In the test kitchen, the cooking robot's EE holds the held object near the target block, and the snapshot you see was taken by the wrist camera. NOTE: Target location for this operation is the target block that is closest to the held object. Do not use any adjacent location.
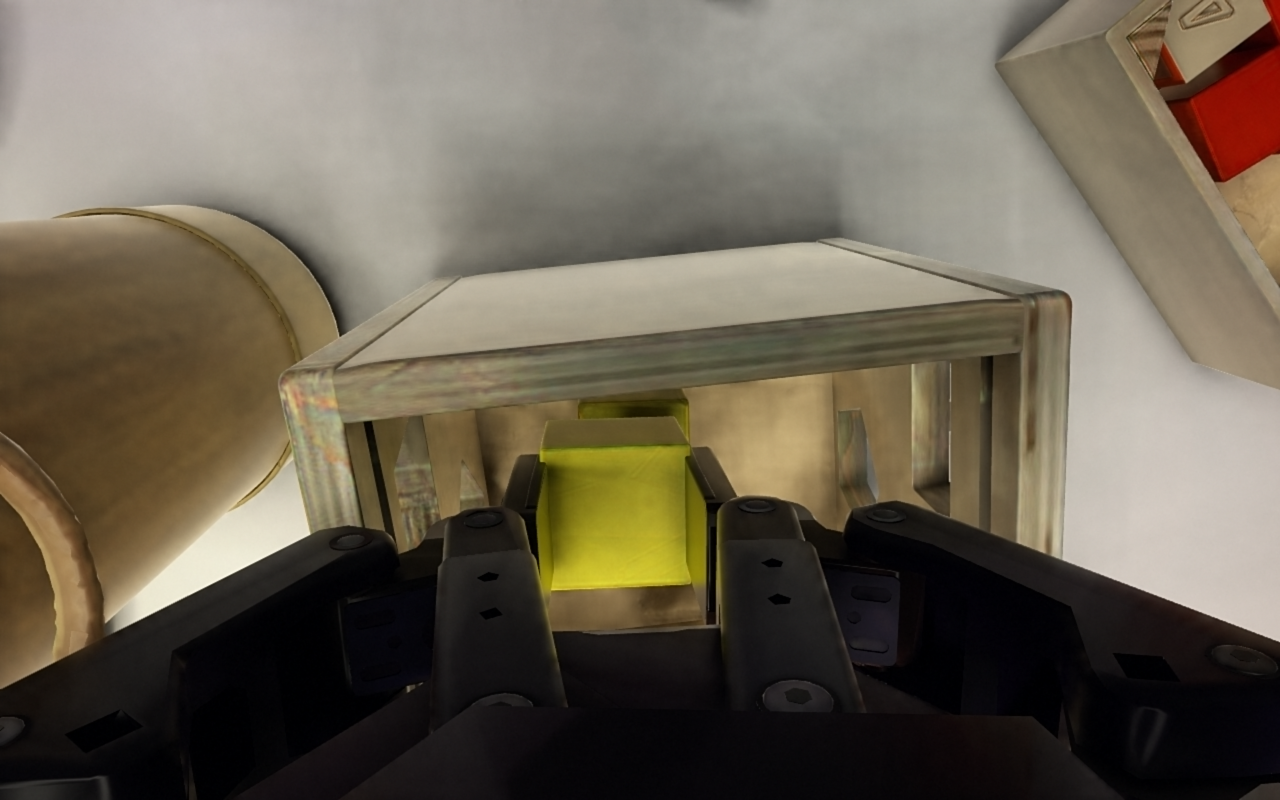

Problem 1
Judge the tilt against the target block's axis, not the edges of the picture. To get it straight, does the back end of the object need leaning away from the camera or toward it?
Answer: Away from the camera
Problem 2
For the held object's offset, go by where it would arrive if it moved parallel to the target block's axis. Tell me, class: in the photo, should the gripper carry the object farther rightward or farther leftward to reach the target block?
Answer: It should carry it farther rightward.
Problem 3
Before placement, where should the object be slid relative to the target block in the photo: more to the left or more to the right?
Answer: It should be slid more to the right.
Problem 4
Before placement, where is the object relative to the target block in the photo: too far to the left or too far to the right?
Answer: It's too far to the left.
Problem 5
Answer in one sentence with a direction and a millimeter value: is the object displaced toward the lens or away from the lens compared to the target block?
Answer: It is displaced 4.2 mm toward the lens.
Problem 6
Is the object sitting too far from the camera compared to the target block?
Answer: No
